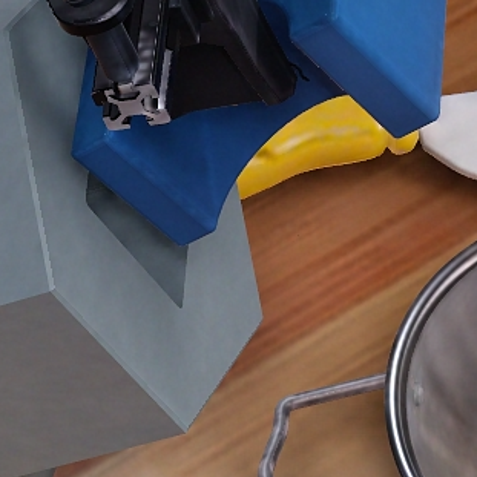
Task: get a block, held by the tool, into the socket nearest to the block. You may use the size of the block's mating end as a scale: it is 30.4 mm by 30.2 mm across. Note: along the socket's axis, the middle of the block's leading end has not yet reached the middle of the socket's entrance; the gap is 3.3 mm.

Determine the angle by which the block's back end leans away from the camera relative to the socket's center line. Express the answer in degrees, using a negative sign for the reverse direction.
-8
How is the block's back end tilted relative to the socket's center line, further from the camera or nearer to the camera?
nearer
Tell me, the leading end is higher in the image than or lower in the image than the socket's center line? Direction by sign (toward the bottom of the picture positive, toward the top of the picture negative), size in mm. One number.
-7.2
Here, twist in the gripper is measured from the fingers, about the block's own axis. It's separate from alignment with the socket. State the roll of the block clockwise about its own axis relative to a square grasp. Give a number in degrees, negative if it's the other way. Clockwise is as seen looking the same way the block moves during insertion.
+2
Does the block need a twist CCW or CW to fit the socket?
It needs a 3° twist CCW.
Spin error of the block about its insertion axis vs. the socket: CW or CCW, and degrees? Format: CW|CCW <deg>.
CW 3
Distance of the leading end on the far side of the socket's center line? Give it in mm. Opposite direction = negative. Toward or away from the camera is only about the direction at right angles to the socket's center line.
-5.5
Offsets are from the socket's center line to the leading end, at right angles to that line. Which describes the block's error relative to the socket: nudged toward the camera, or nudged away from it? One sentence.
It's nudged toward the camera.
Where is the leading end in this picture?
(133, 142)
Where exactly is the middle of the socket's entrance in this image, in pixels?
(141, 181)
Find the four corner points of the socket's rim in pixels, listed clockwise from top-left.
(101, 51), (196, 161), (182, 310), (83, 203)
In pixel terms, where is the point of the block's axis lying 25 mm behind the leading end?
(239, 88)
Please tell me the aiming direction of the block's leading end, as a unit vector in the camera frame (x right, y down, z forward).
[-0.73, 0.36, 0.58]
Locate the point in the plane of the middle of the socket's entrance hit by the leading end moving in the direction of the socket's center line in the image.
(117, 147)
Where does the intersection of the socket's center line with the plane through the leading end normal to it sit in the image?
(157, 176)
